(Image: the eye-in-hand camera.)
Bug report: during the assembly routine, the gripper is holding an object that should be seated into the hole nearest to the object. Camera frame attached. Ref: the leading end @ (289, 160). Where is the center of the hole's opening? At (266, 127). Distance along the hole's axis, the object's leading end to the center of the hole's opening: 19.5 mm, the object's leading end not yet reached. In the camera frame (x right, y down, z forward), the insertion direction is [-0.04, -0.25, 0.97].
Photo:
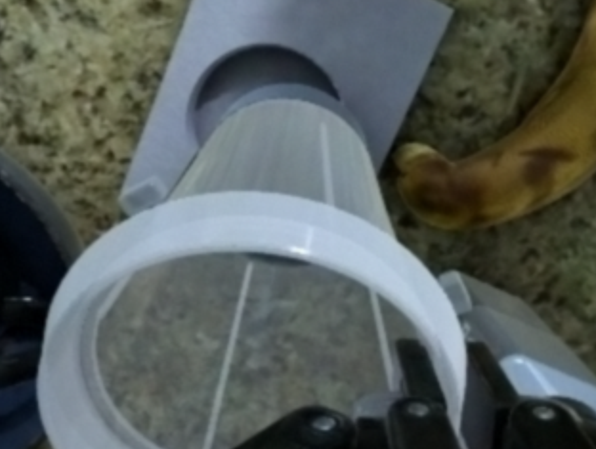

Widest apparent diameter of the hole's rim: 165 px
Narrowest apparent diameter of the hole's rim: 160 px
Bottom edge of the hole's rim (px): (268, 206)
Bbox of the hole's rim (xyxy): [186, 43, 346, 206]
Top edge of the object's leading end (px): (287, 82)
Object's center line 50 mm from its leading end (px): (282, 210)
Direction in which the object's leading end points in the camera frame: [0.00, -0.50, 0.87]
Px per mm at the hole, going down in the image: 2.1
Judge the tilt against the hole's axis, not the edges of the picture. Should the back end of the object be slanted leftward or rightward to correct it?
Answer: It should be slanted rightward.
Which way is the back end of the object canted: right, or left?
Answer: It's canted left.
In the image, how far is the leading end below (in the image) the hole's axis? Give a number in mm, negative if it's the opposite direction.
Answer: 13.2
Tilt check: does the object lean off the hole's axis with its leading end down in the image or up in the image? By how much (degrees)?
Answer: Up, 15.7 deg
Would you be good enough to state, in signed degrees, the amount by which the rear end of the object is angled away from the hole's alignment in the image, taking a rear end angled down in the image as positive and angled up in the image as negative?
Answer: +15.7°
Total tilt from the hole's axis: 15.8 deg
